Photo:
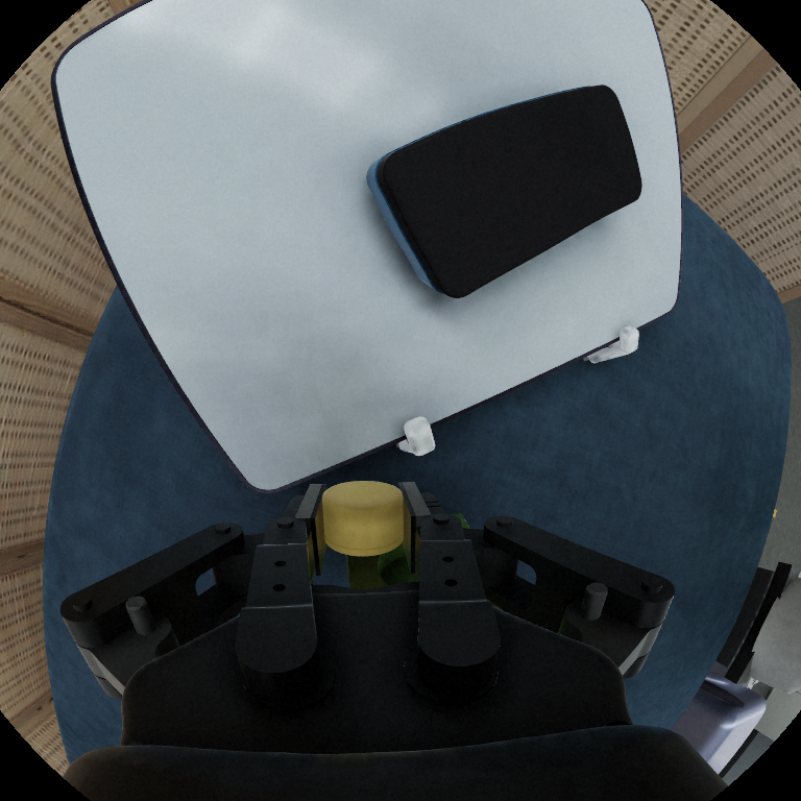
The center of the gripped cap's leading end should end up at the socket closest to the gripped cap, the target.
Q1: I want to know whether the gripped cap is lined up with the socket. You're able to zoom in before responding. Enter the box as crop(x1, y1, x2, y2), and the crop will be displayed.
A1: crop(240, 410, 530, 700)
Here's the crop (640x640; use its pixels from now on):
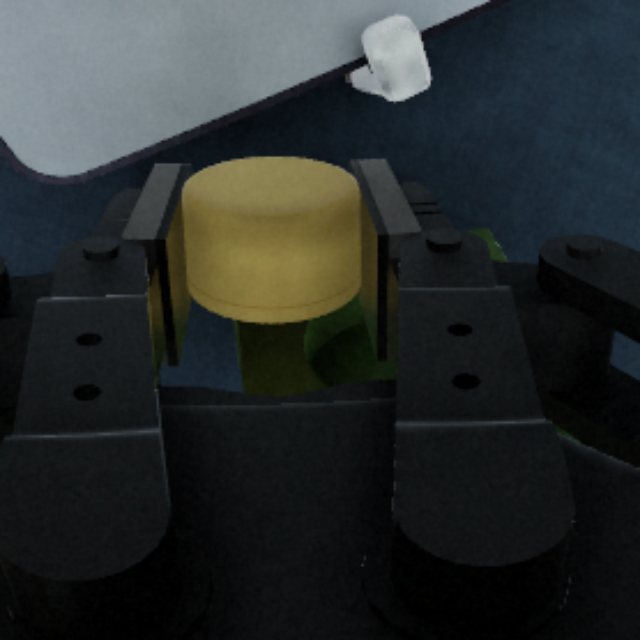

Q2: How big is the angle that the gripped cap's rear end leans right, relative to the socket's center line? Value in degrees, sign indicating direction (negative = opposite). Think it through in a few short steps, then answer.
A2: Leading end at (274, 280)
10 mm back along its center line: (272, 229)
If it were straight, that would be at (271, 236)
The difference has a component of 0.7 px left
At about 5.86 px/mm, that's 0.7 / 5.86 = 0.1 mm
Its rear end leans asin(0.1 / 10) = 1° that way, so its leading end points right
Final answer: -1

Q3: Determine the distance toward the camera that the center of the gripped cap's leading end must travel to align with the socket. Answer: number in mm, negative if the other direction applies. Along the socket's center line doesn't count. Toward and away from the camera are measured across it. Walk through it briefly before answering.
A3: Leading end at (274, 280), socket at (398, 340)
Gap along the axis ≈ 10.6 mm
Pushed straight in, it lands at (276, 321)
Its miss has a component of 17.8 px away from the camera
Scale that way ≈ 3.82 px/mm
Offset = 17.8 / 3.82 = 4.7 mm
Final answer: +4.7

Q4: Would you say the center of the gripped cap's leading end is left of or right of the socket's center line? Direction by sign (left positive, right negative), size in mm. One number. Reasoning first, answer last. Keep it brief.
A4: Leading end at (274, 280), socket at (398, 340)
Gap along the axis ≈ 10.6 mm
Pushed straight in, it lands at (276, 321)
Its miss has a component of 122.0 px left
Scale that way ≈ 5.54 px/mm
Offset = 122.0 / 5.54 = 22.0 mm
Final answer: +22.0

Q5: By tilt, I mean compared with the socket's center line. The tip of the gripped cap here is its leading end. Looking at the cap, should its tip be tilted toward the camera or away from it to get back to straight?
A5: away

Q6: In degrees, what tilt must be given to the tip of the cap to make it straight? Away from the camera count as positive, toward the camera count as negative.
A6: +14°

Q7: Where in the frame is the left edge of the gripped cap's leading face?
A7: (188, 277)

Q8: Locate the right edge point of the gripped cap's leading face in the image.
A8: (361, 280)

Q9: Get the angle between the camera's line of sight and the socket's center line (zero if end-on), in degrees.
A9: 44 deg

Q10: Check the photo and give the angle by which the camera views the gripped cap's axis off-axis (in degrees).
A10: 62 deg

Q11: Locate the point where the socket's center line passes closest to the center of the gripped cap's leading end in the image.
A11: (401, 298)
